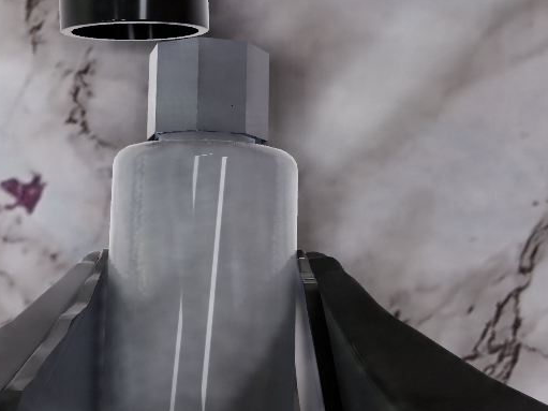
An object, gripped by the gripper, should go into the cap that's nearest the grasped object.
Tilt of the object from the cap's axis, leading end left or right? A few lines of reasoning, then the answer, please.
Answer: Leading end at x=209, y=53
50 mm back along its center line: x=201, y=322
If it were straight, that would be at x=217, y=315
The difference has a component of 18.5 px left
At about 5.36 px/mm, that's 18.5 / 5.36 = 3.5 mm
Its tail end leans asin(3.5 / 50) = 4° that way, so its leading end points right
So: Right
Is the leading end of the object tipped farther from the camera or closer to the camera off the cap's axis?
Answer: Farther
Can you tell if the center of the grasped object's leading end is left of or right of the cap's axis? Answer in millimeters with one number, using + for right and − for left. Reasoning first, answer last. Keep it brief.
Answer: Leading end at x=209, y=53, cap at x=135, y=31
Gap along the axis ≈ 4.7 mm
Pushed straight in, it lands at x=208, y=28
Its miss has a component of 72.4 px right
Scale that way ≈ 5.29 px/mm
Offset = 72.4 / 5.29 = 13.7 mm
So: 13.7
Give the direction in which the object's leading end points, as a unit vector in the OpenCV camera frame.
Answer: [0.02, -0.99, 0.13]
